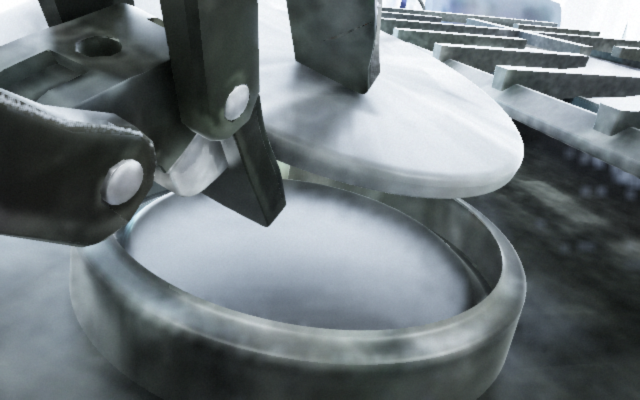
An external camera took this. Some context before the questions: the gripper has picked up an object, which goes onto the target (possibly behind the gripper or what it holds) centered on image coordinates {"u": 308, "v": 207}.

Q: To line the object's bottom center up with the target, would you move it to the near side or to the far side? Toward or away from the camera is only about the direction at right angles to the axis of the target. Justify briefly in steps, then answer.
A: Bottom at (328, 79), target at (308, 207)
Gap along the axis ≈ 34.7 mm
Pushed straight on, it lands at (308, 192)
Its miss has a component of 15.4 px to the far side
Scale that way ≈ 1.35 px/mm
Offset = 15.4 / 1.35 = 11.4 mm
Final answer: Near side
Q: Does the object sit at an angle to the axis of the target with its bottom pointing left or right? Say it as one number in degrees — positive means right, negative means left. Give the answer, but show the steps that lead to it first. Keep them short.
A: Bottom at (328, 79)
10 mm back along its center line: (341, 45)
If it were straight, that would be at (335, 42)
The difference has a component of 6.4 px right
At about 3.71 px/mm, that's 6.4 / 3.71 = 1.7 mm
Its back end leans asin(1.7 / 10) = 10° that way, so its bottom points left
Final answer: -10
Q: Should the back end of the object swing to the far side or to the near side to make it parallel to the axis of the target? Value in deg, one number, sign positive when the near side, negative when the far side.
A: -9
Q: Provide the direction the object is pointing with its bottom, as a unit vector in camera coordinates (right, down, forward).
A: [-0.32, 0.79, 0.52]
